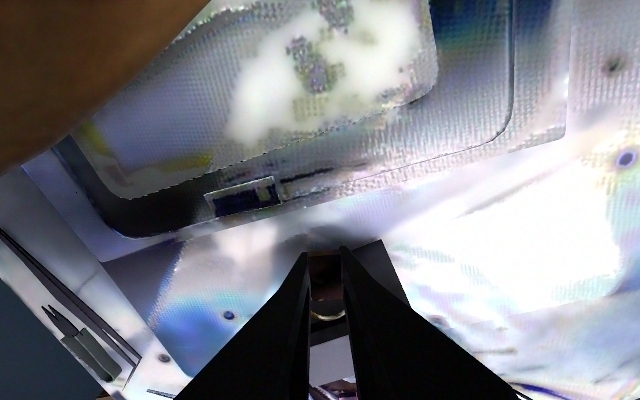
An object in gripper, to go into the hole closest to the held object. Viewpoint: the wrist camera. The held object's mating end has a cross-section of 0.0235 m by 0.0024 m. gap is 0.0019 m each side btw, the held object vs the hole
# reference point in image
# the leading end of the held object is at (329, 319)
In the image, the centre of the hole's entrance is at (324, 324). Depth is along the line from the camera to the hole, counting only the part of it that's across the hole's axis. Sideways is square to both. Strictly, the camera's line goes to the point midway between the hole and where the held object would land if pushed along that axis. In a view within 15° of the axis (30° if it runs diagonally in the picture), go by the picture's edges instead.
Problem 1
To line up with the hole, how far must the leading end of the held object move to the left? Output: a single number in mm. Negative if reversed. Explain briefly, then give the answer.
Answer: Leading end at (329, 319), hole at (324, 324)
Gap along the axis ≈ 3.0 mm
Pushed straight in, it lands at (331, 323)
Its miss has a component of 5.9 px to the right
Scale that way ≈ 1.88 px/mm
Offset = 5.9 / 1.88 = 3.1 mm
So: 3.1
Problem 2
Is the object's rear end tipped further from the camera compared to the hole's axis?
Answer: no
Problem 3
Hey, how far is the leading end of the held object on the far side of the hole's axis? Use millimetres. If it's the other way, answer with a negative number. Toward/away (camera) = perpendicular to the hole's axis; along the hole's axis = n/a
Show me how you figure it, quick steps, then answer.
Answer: Leading end at (329, 319), hole at (324, 324)
Gap along the axis ≈ 3.0 mm
Pushed straight in, it lands at (331, 323)
Its miss has a component of 3.7 px nearer to the camera
Scale that way ≈ 1.37 px/mm
Offset = 3.7 / 1.37 = 2.7 mm
So: -2.7
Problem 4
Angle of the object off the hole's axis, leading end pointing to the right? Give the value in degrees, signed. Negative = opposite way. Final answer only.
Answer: -16
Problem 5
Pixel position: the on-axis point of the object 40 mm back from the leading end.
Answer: (324, 264)
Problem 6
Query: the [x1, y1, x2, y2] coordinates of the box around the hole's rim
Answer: [302, 313, 347, 335]
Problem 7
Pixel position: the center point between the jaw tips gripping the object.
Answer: (324, 259)
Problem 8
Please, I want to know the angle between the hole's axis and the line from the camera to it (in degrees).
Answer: 47°
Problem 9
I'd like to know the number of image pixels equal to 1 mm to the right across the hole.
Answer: 1.9
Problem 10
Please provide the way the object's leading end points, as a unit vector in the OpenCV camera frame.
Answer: [0.07, 0.88, 0.47]
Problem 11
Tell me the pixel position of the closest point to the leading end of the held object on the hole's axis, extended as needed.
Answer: (322, 320)
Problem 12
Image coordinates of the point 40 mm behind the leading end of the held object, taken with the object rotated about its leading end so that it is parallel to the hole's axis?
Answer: (295, 263)
